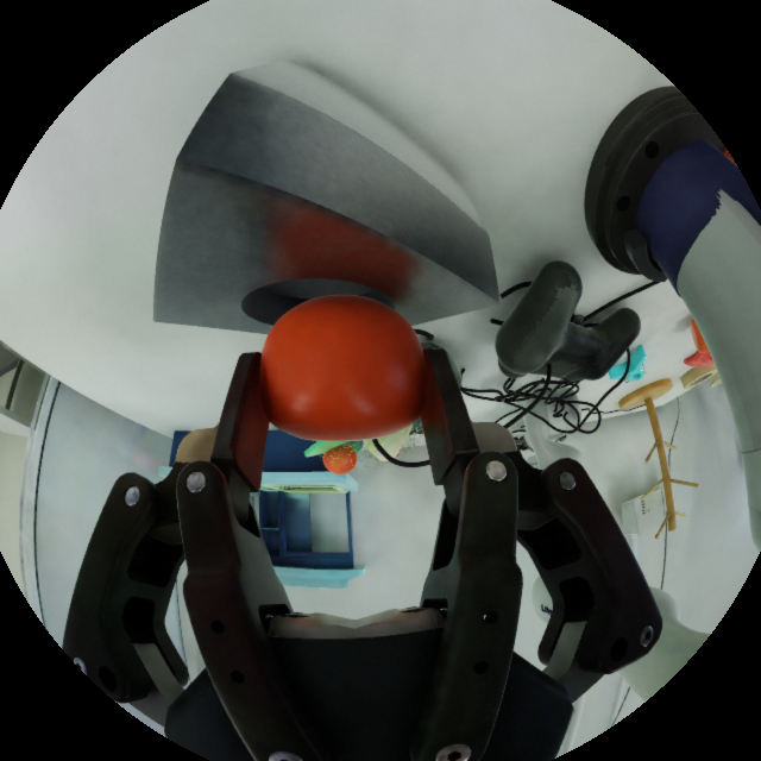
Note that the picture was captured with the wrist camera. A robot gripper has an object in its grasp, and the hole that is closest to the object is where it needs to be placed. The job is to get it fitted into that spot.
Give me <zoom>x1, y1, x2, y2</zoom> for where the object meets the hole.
<zoom>160, 160, 520, 520</zoom>
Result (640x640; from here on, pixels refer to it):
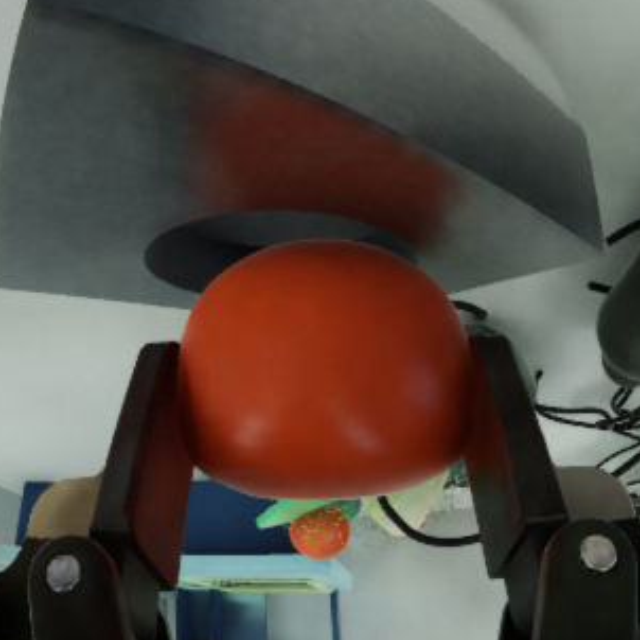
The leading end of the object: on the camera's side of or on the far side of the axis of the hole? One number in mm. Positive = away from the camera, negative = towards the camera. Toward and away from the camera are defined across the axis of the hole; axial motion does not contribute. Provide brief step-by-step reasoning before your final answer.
Leading end at (322, 265), hole at (281, 267)
Gap along the axis ≈ 0.7 mm
Pushed straight in, it lands at (322, 262)
Its miss has a component of 5.6 px towards the camera
Scale that way ≈ 1.6 px/mm
Offset = 5.6 / 1.6 = 3.5 mm
Answer: -3.5
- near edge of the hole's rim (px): (275, 209)
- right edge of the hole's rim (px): (415, 270)
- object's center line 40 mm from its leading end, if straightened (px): (324, 470)
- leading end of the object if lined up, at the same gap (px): (281, 270)
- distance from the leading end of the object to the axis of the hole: 9.1 mm
